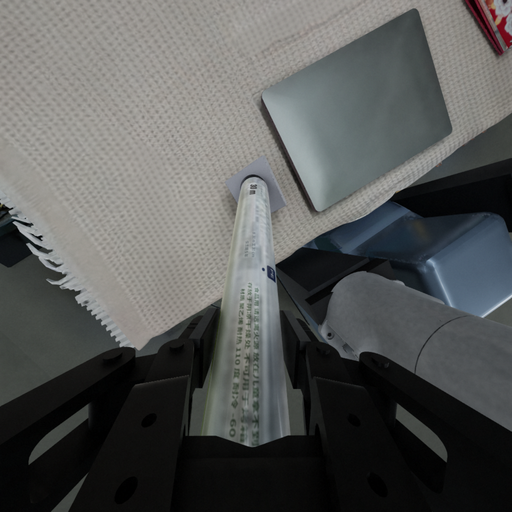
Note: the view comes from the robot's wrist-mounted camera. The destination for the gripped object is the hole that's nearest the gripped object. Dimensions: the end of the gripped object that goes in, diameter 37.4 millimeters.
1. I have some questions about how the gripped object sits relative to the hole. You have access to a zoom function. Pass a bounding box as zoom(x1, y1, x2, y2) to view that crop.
zoom(210, 160, 320, 270)
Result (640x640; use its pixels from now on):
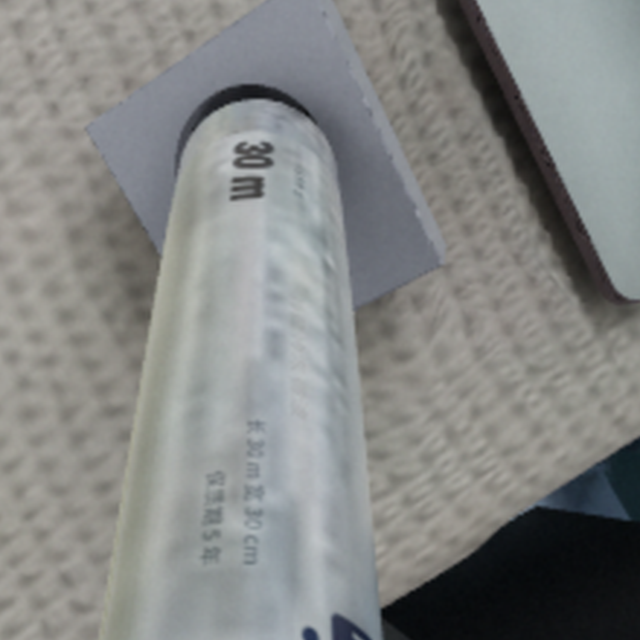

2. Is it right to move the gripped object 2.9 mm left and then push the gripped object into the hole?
No. Swing the gripped object's tail end 10° left and 17° up in the image, pivoting on its leading end. Then make that move, and push it straight in.
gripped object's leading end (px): (258, 178)
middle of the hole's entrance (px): (251, 173)
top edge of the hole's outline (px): (251, 84)
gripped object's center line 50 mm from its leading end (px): (254, 296)
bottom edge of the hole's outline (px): (252, 254)
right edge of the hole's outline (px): (330, 175)
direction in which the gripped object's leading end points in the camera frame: [0.01, -0.75, 0.66]

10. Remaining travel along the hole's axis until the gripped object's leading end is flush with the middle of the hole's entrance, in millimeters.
Hard to tell at this size: probably 0 to 17 mm. A closer look would settle it.
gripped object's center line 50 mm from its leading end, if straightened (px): (204, 221)
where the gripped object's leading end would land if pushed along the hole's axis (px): (263, 174)
